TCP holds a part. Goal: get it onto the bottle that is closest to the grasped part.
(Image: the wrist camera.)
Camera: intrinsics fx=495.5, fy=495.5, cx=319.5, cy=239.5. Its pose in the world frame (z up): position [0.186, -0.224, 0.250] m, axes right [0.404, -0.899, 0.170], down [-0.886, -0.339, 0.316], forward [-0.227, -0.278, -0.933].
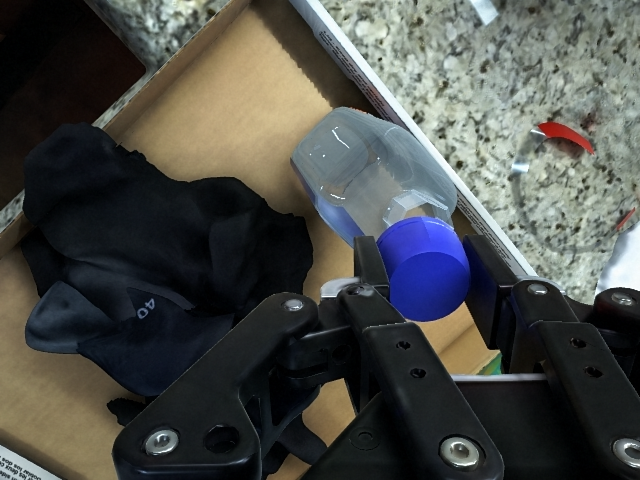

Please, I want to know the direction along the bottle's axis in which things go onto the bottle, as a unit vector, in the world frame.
[0.00, 0.00, -1.00]

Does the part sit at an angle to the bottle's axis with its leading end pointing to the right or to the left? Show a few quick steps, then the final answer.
Leading end at [415, 257]
20 mm back along its center line: [427, 285]
If it were straight, that would be at [438, 279]
The difference has a component of 9.6 px to the left
At about 3.04 px/mm, that's 9.6 / 3.04 = 3.2 mm
Its tail end leans asin(3.2 / 20) = 9° that way, so its leading end points to the right
Final answer: right

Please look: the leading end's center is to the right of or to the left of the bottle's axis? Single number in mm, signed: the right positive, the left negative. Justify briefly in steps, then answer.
Leading end at [415, 257], bottle at [424, 229]
Gap along the axis ≈ 31.0 mm
Pushed straight on, it lands at [389, 230]
Its miss has a component of 35.5 px to the left
Scale that way ≈ 2.33 px/mm
Offset = 35.5 / 2.33 = 15.2 mm
Final answer: -15.2

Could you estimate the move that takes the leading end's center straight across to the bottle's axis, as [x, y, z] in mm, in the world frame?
[6.1, -13.9, 0.0]

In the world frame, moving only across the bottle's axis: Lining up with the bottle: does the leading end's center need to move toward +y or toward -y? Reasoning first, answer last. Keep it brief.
Move to the right ≈ 15.2 mm, along [0.41, -0.91, 0.00]
Move toward the bottom of the picture ≈ 0.1 mm, along [-0.91, -0.41, 0.00]
y: 15.2 × -0.91 + 0.1 × -0.41 = -13.9 mm
Final answer: -y

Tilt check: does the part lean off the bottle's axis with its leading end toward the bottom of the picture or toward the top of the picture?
up

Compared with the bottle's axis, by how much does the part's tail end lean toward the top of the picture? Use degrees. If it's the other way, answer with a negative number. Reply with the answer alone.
-5

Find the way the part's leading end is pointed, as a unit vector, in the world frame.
[0.15, -0.11, -0.98]
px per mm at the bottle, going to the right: 2.3
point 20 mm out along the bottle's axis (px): [444, 244]
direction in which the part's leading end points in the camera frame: [-0.01, -0.41, 0.91]
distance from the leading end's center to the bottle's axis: 15.2 mm
